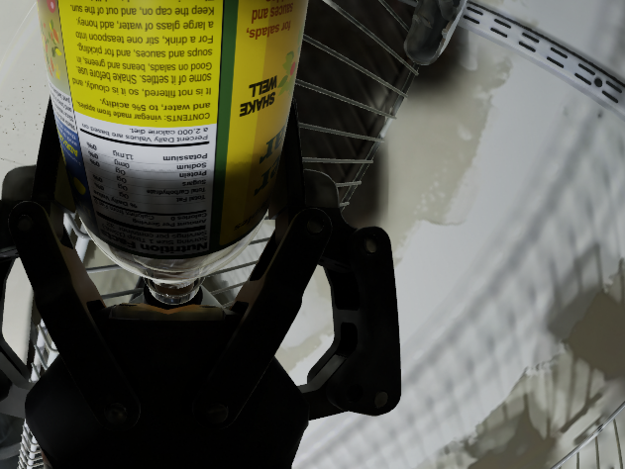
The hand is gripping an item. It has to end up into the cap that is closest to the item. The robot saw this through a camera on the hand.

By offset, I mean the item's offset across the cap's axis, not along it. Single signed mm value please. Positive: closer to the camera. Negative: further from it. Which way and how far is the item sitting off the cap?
2.2
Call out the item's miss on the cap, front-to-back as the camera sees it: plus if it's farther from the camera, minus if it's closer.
-2.2 mm
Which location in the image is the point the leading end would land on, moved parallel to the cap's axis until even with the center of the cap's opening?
(171, 295)
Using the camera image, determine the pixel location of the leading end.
(174, 283)
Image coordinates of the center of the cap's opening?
(173, 292)
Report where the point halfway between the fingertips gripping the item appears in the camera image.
(173, 84)
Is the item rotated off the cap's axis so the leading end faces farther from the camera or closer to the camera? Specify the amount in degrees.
farther, 7 degrees
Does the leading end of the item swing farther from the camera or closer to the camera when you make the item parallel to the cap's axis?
closer
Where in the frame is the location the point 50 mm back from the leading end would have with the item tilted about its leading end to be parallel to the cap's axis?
(188, 205)
